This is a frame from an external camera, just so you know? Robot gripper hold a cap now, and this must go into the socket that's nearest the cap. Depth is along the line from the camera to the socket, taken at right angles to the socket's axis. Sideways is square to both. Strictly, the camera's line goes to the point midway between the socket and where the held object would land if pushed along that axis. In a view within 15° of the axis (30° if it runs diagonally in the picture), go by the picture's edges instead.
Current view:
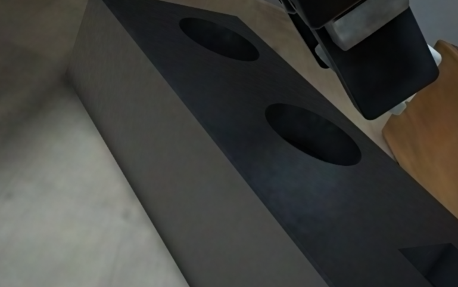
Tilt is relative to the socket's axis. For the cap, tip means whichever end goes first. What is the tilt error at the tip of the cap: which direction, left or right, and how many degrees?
Left, 10°

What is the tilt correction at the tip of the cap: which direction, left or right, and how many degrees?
Right, 10°

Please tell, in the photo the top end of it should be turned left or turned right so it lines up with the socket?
left

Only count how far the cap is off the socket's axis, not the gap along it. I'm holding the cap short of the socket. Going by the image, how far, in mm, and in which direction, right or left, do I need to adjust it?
3.5 mm, left

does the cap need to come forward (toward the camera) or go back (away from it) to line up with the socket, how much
forward, 3.5 mm

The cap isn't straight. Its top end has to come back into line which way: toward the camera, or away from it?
toward

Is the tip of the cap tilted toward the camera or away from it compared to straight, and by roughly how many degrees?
Toward the camera, 9°

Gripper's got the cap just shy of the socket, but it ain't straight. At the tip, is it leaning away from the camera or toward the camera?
Toward
